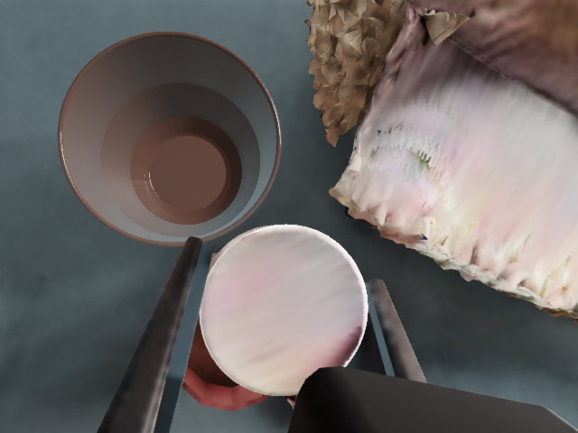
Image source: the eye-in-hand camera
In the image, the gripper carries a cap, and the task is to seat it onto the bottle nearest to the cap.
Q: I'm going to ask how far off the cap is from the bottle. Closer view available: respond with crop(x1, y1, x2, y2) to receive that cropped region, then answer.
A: crop(90, 83, 440, 433)
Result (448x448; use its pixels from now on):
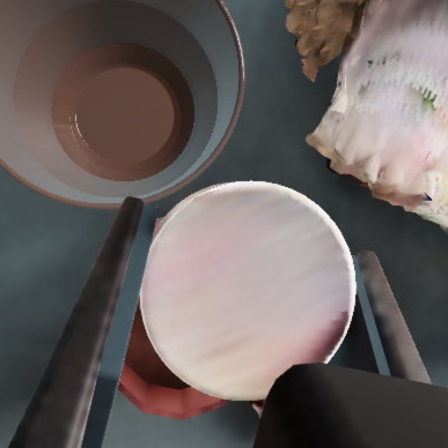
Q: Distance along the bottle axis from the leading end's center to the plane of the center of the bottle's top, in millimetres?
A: Can't tell exactly when looking along the axis: about 2 to 16 mm. A look from the side would settle it.
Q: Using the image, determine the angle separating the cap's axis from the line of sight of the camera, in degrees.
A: 12
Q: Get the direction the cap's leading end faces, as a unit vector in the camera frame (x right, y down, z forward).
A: [-0.17, 0.03, 0.98]
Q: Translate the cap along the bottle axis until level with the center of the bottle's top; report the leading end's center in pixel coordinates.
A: (233, 271)
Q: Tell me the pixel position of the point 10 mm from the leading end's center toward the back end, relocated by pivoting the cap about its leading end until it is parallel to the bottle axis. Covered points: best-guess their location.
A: (244, 282)
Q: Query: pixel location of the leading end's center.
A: (237, 275)
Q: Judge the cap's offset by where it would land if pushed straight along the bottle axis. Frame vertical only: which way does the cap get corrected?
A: Toward the bottom
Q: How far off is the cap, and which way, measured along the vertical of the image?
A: 15.1 mm toward the top
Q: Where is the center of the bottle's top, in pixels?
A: (183, 340)
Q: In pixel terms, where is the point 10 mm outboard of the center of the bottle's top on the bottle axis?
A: (185, 352)
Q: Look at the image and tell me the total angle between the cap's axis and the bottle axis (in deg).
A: 1
